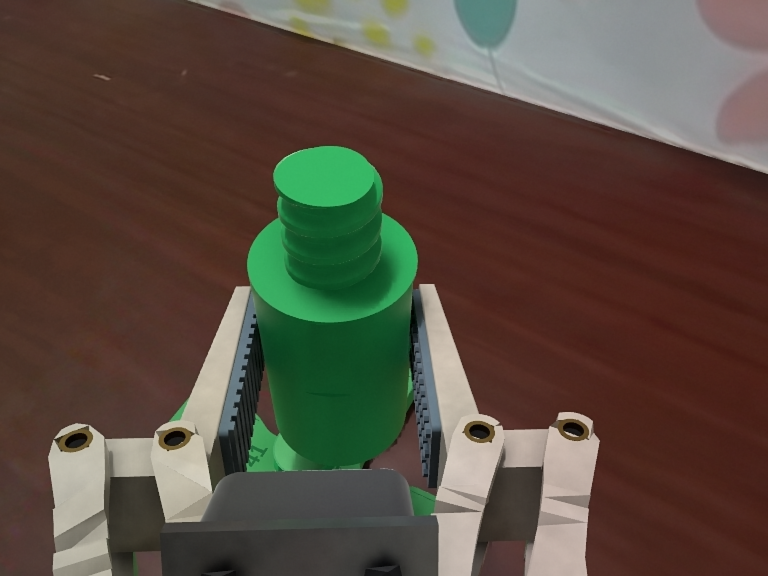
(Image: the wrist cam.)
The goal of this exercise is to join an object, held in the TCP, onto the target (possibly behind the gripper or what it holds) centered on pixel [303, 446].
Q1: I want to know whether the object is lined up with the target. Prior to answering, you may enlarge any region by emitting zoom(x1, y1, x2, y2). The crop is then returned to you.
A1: zoom(190, 190, 470, 470)
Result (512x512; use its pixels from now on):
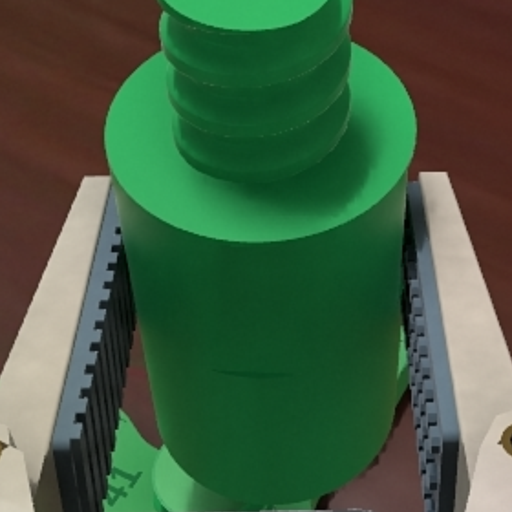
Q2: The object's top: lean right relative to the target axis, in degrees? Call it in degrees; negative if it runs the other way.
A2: 1.5
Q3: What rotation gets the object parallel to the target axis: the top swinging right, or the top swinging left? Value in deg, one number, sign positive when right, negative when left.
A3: -1.5
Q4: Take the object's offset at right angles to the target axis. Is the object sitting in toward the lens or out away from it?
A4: in
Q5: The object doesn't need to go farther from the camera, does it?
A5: Yes, it does.
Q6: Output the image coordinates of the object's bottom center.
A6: [276, 395]
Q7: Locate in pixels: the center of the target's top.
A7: [207, 469]
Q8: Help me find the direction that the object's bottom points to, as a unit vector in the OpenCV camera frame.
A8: [-0.02, 0.68, 0.73]
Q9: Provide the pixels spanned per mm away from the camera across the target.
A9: 4.6
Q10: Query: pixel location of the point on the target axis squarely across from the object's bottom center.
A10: [193, 392]
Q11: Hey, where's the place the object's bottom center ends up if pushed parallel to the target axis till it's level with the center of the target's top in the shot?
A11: [283, 472]
